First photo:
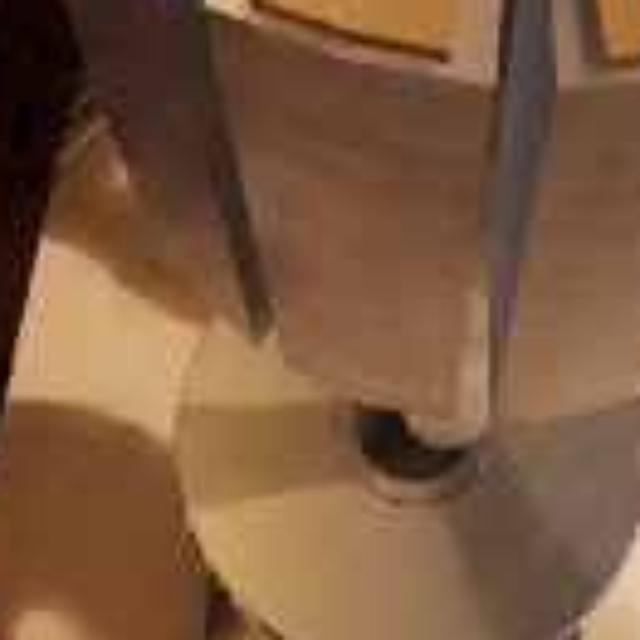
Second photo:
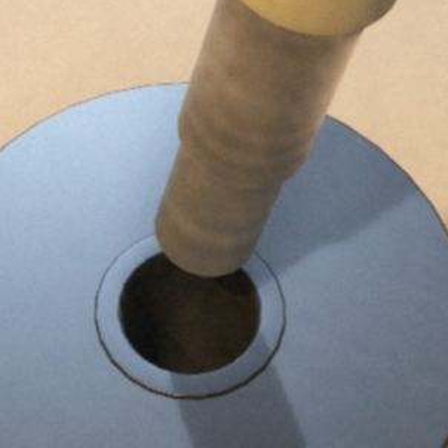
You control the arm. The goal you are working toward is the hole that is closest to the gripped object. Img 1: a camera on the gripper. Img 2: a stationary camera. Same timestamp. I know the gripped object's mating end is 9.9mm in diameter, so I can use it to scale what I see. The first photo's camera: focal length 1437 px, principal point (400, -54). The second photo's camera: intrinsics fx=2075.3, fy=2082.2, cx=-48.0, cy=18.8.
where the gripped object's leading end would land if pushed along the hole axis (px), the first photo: (441, 439)
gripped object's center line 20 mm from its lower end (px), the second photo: (245, 125)
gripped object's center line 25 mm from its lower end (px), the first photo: (453, 331)
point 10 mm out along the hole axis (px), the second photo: (188, 260)
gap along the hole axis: 0.89 cm
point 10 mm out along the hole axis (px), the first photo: (419, 381)

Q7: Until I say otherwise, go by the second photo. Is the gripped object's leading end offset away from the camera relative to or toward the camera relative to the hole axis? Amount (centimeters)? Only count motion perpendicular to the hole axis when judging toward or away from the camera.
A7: 0.34 cm away
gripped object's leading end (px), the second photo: (203, 235)
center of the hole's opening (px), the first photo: (414, 422)
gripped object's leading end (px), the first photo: (446, 404)
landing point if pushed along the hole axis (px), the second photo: (203, 279)
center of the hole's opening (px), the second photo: (189, 310)

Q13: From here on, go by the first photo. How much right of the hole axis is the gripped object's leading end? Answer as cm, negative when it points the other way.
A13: 0.33

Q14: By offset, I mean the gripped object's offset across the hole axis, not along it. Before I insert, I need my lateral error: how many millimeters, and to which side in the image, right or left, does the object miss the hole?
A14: 3.3 mm, right
